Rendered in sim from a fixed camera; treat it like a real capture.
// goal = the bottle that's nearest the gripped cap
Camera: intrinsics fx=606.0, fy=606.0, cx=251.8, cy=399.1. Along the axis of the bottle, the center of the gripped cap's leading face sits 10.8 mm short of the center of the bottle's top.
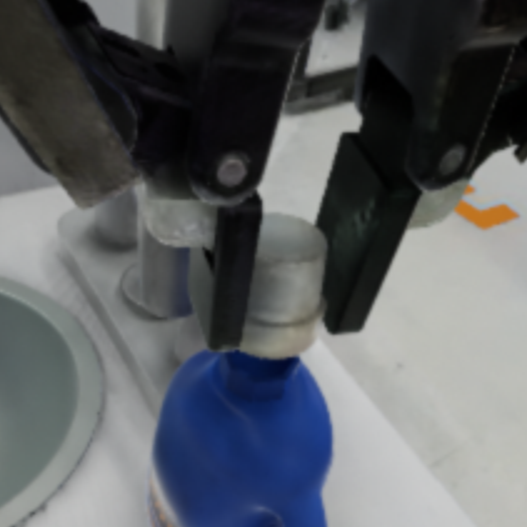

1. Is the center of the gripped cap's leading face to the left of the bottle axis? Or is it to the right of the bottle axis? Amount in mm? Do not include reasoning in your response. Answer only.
0 mm
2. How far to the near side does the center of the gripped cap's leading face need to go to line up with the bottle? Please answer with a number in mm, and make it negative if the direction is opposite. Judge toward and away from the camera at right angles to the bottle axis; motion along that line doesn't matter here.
-1
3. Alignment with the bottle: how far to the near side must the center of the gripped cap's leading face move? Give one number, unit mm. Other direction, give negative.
-1
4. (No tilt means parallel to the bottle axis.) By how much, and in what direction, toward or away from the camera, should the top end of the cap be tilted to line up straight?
4.0° toward the camera
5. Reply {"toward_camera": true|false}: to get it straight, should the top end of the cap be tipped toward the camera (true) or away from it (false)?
{"toward_camera": true}
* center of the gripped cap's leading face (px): [267, 323]
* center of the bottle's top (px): [261, 352]
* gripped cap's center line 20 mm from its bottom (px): [280, 251]
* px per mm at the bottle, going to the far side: 2.9
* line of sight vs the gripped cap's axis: 50.0°
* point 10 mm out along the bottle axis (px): [267, 323]
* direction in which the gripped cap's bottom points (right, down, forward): [-0.13, 0.67, 0.73]
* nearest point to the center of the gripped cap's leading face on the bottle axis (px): [267, 321]
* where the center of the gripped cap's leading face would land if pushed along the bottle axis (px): [260, 354]
